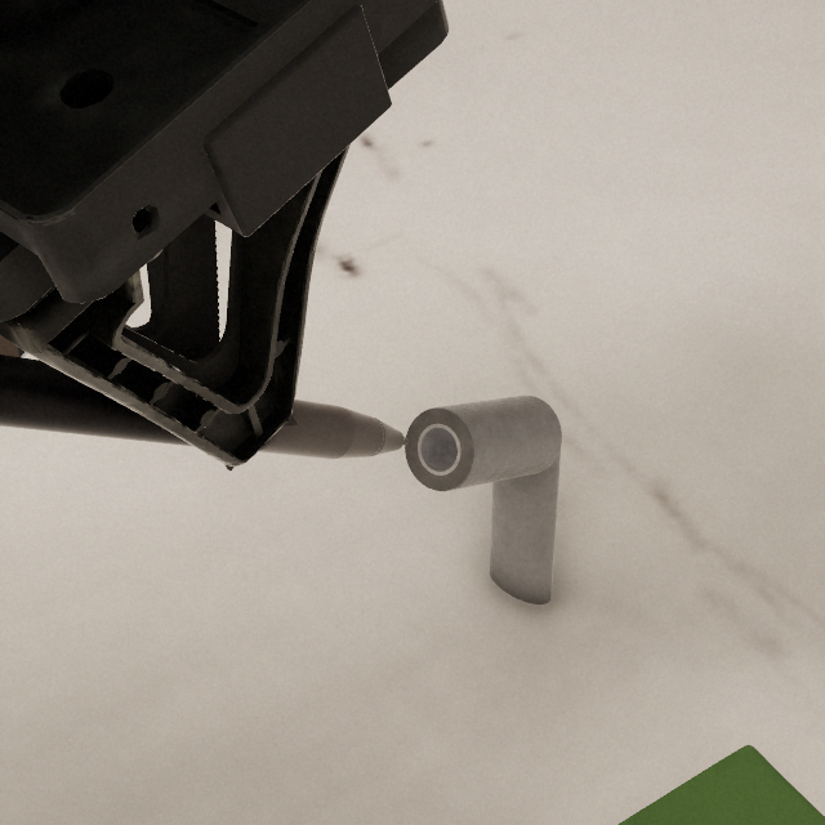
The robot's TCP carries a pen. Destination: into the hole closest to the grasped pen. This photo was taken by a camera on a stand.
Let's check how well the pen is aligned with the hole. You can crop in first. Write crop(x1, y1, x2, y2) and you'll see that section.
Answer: crop(290, 320, 500, 530)
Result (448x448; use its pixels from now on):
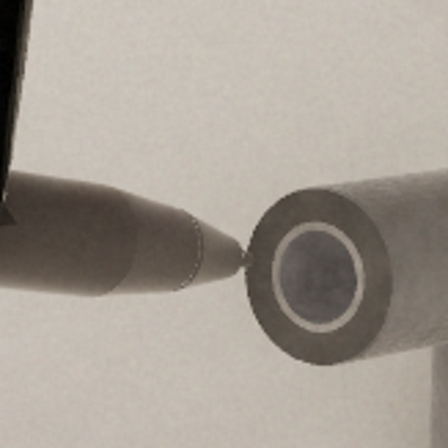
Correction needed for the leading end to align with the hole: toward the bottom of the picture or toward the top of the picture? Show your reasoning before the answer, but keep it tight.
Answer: Leading end at x=250, y=260, hole at x=317, y=277
Gap along the axis ≈ 11.8 mm
Pushed straight in, it lands at x=328, y=247
Its miss has a component of 27.1 px toward the top of the picture
Scale that way ≈ 11.61 px/mm
Offset = 27.1 / 11.61 = 2.3 mm
Answer: down
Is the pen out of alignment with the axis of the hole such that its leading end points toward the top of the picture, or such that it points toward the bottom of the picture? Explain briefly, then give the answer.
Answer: Leading end at x=250, y=260
30 mm back along its center line: x=29, y=232
If it were straight, that would be at x=30, y=295
The difference has a component of 62.2 px toward the top of the picture
At about 12.86 px/mm, that's 62.2 / 12.86 = 4.8 mm
Its back end leans asin(4.8 / 30) = 9° that way, so its leading end points toward the bottom of the picture
Answer: down
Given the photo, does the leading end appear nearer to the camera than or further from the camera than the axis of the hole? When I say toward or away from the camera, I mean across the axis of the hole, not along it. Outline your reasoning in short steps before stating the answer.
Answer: Leading end at x=250, y=260, hole at x=317, y=277
Gap along the axis ≈ 11.8 mm
Pushed straight in, it lands at x=328, y=247
Its miss has a component of 15.1 px nearer to the camera
Scale that way ≈ 9.6 px/mm
Offset = 15.1 / 9.6 = 1.6 mm
Answer: nearer
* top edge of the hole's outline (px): x=310, y=230
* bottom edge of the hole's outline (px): x=325, y=323
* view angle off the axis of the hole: 34 degrees
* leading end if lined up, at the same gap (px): x=239, y=290
